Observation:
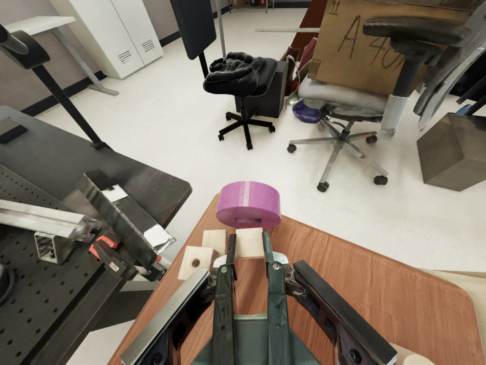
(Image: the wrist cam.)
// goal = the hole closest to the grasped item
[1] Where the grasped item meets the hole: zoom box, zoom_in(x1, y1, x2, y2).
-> zoom_in(200, 190, 300, 290)
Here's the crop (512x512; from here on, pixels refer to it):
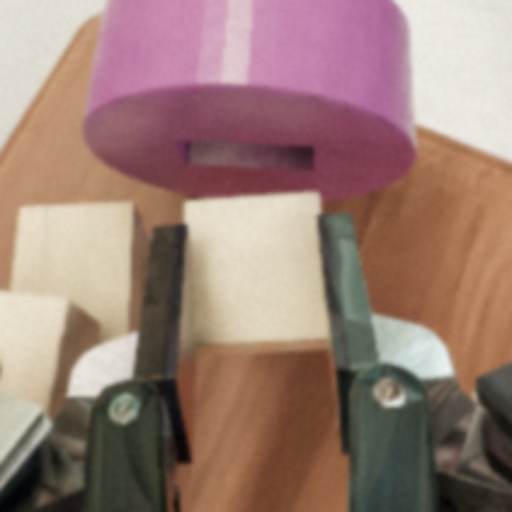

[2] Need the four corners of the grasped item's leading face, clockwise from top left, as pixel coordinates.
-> [183, 199], [319, 189], [319, 209], [191, 218]

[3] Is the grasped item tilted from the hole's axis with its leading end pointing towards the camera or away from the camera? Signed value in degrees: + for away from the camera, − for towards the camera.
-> 1

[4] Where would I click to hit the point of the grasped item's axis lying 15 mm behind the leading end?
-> [257, 275]

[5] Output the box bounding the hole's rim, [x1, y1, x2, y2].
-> [175, 139, 314, 170]

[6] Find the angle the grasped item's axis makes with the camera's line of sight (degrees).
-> 73

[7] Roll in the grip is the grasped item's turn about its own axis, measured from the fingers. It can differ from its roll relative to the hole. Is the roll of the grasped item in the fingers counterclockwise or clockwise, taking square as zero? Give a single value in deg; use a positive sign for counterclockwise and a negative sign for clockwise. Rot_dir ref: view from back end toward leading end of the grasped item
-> 0

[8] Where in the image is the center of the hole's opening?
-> [246, 155]

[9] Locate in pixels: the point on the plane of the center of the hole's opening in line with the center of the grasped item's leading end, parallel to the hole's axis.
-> [256, 153]

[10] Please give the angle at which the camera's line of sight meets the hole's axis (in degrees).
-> 71

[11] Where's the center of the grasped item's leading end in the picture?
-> [253, 204]

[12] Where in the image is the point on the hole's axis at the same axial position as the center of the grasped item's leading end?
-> [243, 206]

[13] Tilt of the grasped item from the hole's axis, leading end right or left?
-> Left

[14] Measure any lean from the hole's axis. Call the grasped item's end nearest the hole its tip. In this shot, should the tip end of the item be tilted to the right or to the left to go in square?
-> It should be tilted to the right.
